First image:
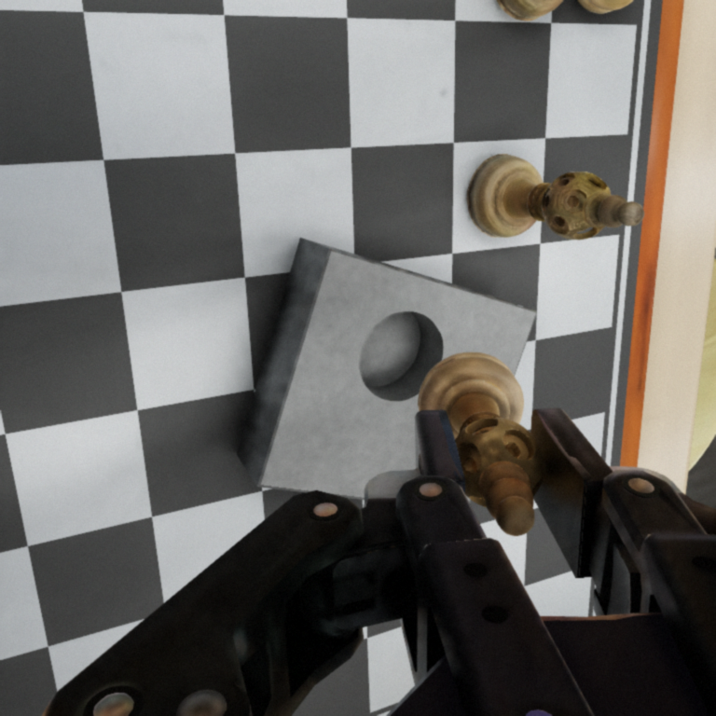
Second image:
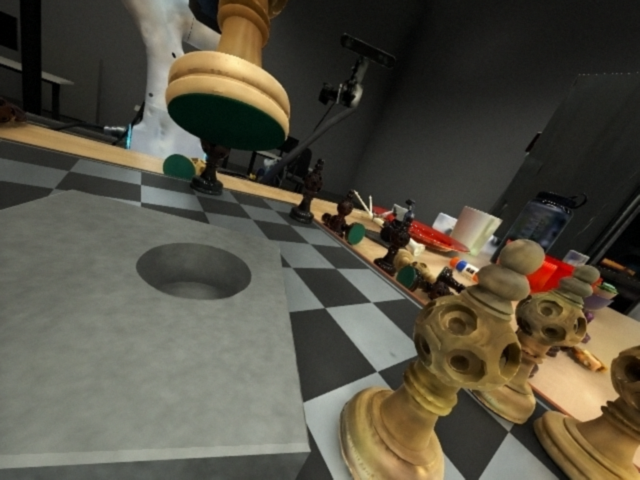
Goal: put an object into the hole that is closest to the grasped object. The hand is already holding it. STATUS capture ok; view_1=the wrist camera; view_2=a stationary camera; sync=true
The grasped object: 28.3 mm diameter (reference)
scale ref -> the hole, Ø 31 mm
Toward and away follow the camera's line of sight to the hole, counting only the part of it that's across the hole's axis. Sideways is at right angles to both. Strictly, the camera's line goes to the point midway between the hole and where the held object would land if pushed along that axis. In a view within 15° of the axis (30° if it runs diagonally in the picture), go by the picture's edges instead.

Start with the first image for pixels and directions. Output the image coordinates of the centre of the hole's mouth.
[402, 356]

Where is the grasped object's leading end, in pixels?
[467, 397]

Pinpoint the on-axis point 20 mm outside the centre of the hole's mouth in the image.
[431, 374]

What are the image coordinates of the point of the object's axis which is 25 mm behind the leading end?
[480, 434]

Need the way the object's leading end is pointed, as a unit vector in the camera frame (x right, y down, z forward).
[0.02, -0.32, 0.95]

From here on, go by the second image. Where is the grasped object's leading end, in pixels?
[231, 129]

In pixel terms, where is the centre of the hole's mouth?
[200, 267]

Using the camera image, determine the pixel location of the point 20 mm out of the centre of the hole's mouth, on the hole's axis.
[215, 206]

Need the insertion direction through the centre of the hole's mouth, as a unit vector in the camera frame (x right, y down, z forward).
[-0.36, 0.88, 0.31]

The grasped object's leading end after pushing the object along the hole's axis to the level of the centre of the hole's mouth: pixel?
[199, 266]

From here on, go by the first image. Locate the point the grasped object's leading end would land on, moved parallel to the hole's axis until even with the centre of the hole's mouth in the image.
[402, 358]

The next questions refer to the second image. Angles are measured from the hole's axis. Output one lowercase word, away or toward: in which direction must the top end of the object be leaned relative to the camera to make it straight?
toward

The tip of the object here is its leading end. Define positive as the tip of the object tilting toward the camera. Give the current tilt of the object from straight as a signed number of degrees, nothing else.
24

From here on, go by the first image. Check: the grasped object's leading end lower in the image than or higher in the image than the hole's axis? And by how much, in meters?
0.000 m

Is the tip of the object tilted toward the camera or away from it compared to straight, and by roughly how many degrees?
Away from the camera, 20°

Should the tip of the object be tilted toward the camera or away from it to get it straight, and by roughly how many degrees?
Toward the camera, 20°
